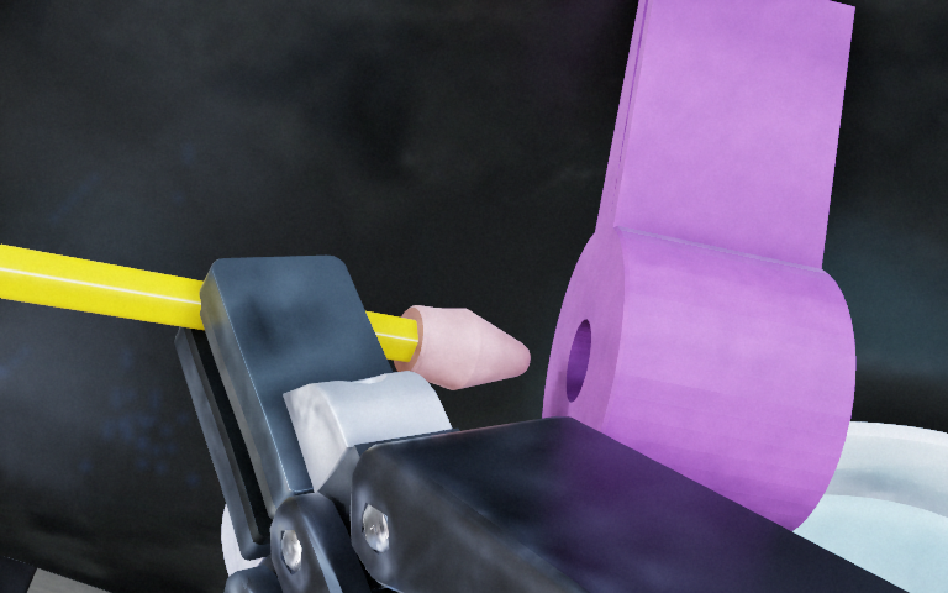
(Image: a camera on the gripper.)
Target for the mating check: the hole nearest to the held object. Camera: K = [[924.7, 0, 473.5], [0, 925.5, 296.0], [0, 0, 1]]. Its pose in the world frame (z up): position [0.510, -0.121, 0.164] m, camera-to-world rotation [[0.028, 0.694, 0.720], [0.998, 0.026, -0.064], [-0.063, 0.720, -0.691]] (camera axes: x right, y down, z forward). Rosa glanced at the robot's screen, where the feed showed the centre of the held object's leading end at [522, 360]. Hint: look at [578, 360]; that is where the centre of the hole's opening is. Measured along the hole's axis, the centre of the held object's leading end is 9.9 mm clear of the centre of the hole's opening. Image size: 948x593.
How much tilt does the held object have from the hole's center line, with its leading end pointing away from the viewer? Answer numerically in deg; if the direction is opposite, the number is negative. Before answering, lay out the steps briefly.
If it were straight, the held object would be seen about 80° from end-on
It's seen about 58° from end-on
Its back end leans 80 - 58 = 22° toward the viewer, so its leading end points away from the viewer
Answer: 22
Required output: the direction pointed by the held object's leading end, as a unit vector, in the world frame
[0.49, 0.83, -0.26]
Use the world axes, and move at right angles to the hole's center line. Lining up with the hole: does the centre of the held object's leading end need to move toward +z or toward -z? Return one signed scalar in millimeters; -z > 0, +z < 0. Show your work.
Move toward the bottom of the picture ≈ -1.8 mm, along [0.64, -0.16, 0.75]
Move away from the viewer ≈ 0.6 mm, along [0.73, -0.18, -0.66]
z: -1.8 × 0.75 + 0.6 × -0.66 = -1.7 mm
Answer: 1.7
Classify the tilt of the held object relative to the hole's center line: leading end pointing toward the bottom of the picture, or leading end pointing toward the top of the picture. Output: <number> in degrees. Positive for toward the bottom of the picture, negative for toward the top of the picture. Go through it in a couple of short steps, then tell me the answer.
Leading end at [522, 360]
50 mm back along its center line: [239, 311]
If it were straight, that would be at [232, 304]
The difference has a component of 5.4 px toward the bottom of the picture
At about 6.38 px/mm, that's 5.4 / 6.38 = 0.8 mm
Its back end leans asin(0.8 / 50) = 1° that way, so its leading end points toward the top of the picture
Answer: -1
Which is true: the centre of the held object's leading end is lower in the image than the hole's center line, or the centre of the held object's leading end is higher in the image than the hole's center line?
lower
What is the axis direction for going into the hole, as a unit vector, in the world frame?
[0.24, 0.97, 0.00]
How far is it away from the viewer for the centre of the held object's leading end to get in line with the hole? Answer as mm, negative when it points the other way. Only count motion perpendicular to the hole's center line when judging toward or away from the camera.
0.6
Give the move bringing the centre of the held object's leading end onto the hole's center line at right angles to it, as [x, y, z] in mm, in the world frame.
[-0.7, 0.2, -1.7]
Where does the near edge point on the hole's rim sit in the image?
[588, 362]
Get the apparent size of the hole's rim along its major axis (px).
85
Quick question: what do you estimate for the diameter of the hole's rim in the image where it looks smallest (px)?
20
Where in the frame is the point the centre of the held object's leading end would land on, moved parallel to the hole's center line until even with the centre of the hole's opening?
[577, 370]
